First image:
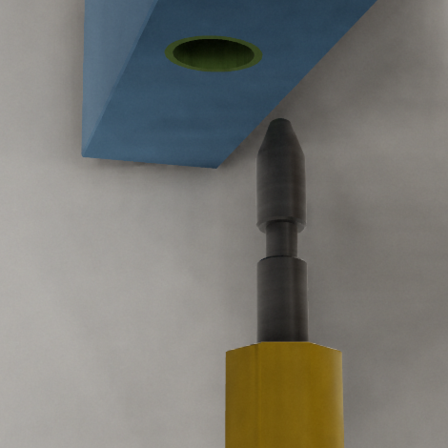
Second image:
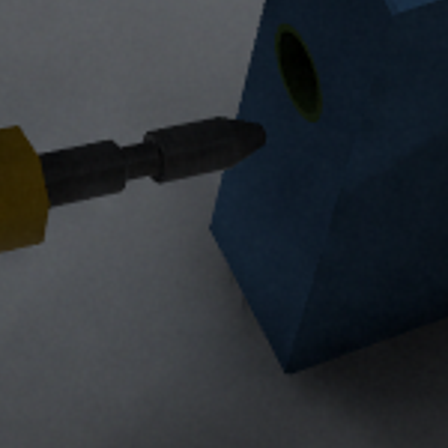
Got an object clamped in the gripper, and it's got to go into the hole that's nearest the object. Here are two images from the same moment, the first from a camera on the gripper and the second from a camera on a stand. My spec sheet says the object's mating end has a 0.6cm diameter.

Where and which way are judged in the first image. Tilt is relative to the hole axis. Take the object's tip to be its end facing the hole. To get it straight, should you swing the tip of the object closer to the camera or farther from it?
closer
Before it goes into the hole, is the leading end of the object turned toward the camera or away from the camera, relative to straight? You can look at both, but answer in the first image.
away
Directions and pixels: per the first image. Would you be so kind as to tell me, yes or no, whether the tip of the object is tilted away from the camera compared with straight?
Yes
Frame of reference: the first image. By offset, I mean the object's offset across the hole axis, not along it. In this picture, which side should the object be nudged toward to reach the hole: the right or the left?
It should be nudged toward the left.
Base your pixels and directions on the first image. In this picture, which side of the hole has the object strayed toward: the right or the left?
It has strayed toward the right.
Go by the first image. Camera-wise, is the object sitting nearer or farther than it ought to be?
nearer
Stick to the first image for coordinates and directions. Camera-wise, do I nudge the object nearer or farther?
farther
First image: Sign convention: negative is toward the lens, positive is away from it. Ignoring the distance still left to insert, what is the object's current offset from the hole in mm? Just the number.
-1
